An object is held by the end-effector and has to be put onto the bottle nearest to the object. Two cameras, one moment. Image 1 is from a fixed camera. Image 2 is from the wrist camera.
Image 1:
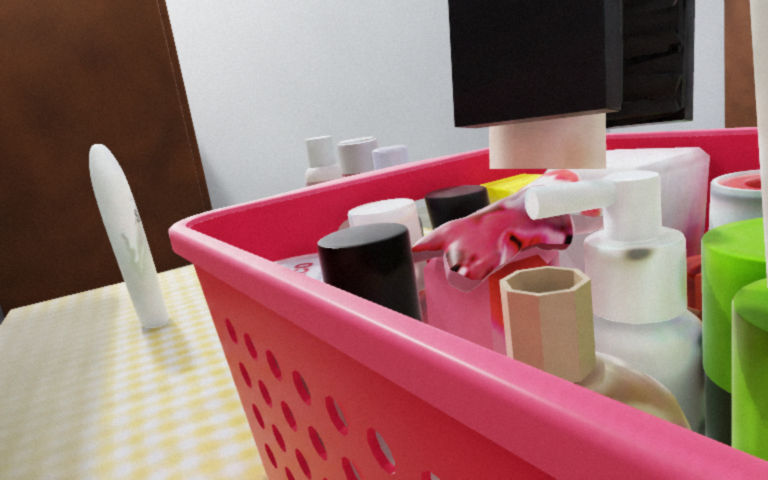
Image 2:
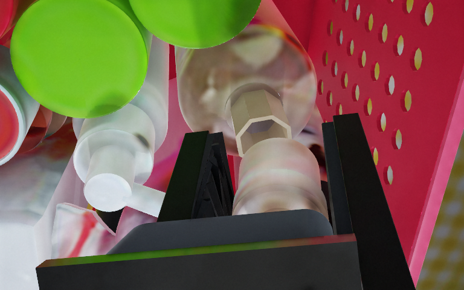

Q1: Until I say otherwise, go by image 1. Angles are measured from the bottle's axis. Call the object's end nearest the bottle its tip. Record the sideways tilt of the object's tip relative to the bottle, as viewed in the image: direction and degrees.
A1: Left, 6°

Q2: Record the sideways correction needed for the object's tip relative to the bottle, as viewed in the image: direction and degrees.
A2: Right, 6°

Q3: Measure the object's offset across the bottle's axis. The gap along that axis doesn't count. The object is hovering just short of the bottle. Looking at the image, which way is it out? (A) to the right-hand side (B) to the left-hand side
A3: A

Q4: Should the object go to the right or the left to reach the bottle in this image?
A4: The left

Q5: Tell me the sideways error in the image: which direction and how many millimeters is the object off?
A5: Right, 2.6 mm

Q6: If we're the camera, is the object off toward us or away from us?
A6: toward us

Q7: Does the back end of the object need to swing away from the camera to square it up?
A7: No

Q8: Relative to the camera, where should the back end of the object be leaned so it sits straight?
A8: Toward the camera
